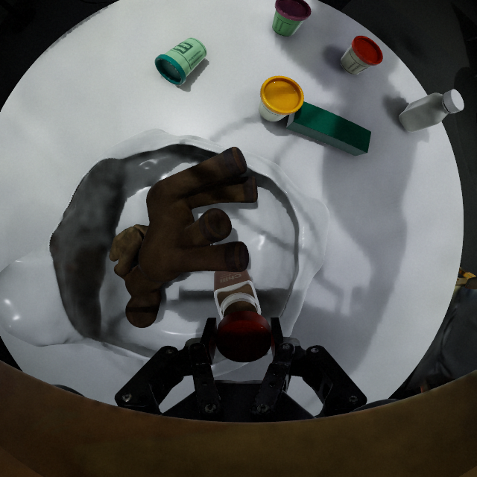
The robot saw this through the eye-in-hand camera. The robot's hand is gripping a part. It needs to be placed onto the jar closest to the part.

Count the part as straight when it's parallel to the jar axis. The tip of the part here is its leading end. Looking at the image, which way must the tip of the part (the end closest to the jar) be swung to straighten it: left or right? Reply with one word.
left
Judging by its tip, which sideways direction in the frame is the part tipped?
Right
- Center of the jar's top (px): (240, 316)
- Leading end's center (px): (243, 332)
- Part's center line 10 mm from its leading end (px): (243, 339)
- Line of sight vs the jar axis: 28.1 deg
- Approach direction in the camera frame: [-0.09, -0.16, 0.98]
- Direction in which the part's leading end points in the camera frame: [0.05, -0.24, 0.97]
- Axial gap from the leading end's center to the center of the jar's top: 30 mm
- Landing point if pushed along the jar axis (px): (240, 316)
